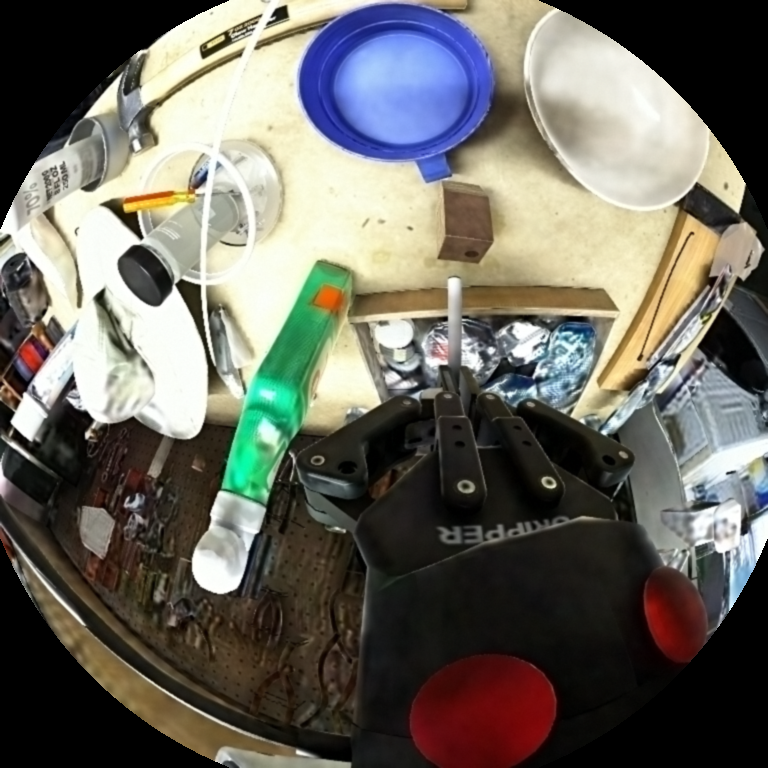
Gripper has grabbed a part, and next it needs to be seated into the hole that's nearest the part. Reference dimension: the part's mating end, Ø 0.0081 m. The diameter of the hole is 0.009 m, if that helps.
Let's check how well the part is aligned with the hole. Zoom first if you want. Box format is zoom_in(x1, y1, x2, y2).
zoom_in(380, 220, 500, 340)
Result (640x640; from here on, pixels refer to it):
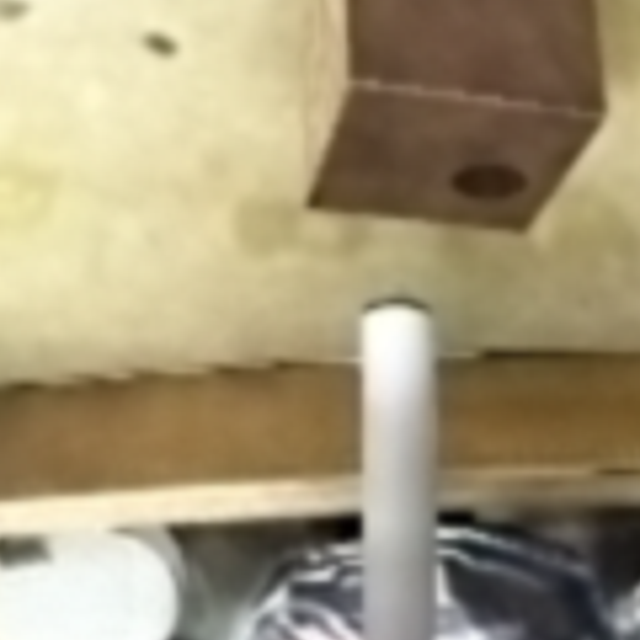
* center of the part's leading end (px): [396, 309]
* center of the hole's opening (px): [489, 182]
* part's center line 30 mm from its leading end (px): [399, 568]
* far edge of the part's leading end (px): [398, 321]
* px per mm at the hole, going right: 8.3
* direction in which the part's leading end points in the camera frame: [0.03, -1.00, -0.02]
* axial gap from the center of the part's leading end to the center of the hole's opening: 19 mm
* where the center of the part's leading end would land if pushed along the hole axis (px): [393, 161]
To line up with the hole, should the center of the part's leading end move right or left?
right
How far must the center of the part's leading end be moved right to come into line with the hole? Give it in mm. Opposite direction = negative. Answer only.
11
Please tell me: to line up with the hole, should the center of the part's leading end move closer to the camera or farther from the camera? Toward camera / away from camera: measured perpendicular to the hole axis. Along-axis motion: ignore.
farther
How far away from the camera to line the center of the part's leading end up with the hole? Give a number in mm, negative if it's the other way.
5
